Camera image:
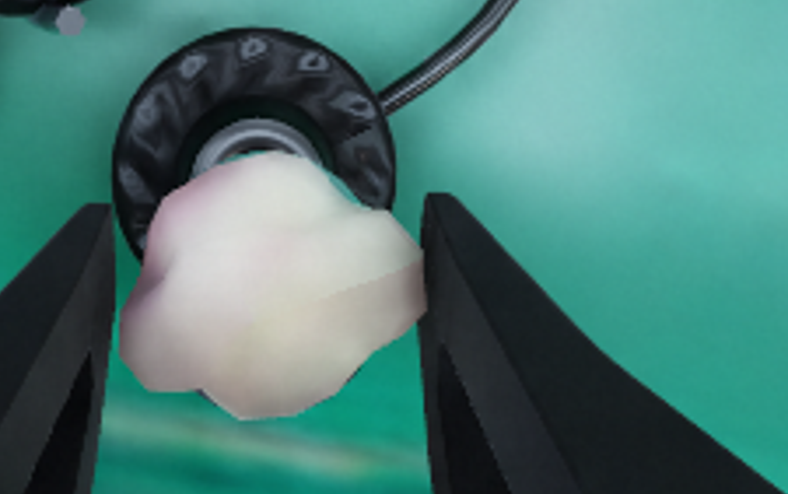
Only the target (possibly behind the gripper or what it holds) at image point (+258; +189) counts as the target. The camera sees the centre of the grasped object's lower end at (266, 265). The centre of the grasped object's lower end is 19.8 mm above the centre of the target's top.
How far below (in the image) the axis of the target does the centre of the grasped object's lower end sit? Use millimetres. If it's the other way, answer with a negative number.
4.0

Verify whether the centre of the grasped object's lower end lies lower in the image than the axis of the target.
yes

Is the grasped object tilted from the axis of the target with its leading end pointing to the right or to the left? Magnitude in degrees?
4° right

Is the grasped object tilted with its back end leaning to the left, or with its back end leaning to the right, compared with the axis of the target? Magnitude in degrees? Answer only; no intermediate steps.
4° left

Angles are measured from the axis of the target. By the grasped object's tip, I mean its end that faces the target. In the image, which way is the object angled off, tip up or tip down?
Tip up

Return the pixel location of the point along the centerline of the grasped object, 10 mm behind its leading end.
(264, 300)

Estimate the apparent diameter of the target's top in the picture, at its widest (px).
147

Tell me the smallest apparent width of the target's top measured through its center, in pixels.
141

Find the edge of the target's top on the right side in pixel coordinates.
(329, 189)

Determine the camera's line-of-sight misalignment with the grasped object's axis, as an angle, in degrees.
19

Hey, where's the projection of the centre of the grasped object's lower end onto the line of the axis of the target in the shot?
(266, 227)

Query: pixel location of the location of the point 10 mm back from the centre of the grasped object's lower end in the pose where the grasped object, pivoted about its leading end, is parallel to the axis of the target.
(271, 293)

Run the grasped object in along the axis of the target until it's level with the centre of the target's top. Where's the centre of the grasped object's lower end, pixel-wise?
(258, 221)
